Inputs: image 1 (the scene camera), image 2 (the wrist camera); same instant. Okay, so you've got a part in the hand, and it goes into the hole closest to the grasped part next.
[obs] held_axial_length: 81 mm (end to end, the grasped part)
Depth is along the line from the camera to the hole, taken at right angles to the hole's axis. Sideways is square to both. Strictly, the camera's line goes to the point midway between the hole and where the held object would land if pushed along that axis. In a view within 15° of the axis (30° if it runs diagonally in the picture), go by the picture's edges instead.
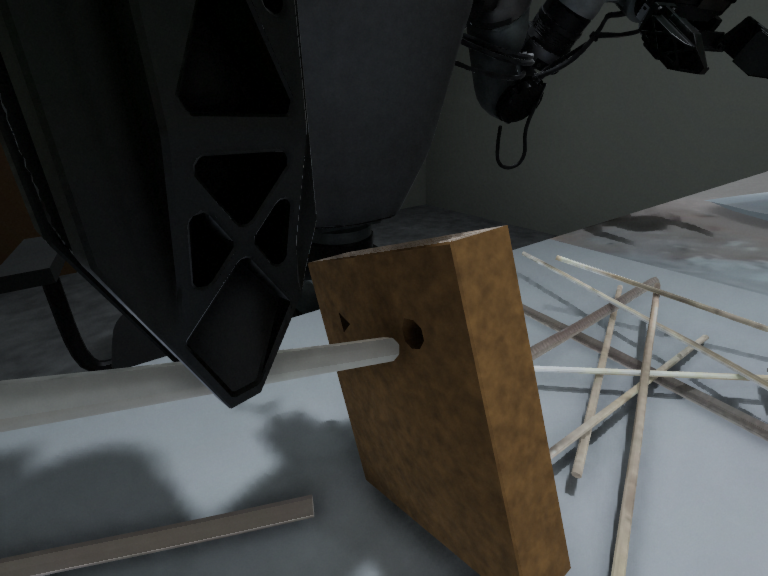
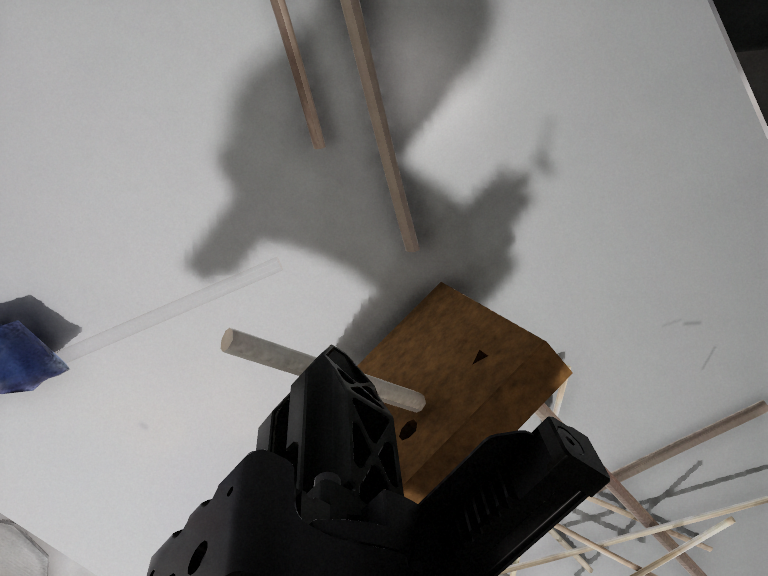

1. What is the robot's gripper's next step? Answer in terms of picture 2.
Swing the part's back end 18° toward the top of the picture and 18° to the far side, pivoting on its leading end. Shift the part 9 mm toward the bottom of the picture and 4 mm to the near side. Then guide it straight in.
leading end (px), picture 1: (389, 349)
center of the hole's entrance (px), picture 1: (412, 334)
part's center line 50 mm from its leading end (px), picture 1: (195, 376)
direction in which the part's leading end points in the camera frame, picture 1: [0.63, 0.04, 0.77]
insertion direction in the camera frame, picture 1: [0.80, -0.28, 0.53]
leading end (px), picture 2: (418, 402)
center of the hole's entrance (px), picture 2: (408, 429)
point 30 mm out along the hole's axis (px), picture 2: (352, 377)
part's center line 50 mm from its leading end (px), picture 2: (312, 368)
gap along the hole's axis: 2 mm
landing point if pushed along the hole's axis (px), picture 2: (421, 405)
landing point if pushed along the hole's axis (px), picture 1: (395, 346)
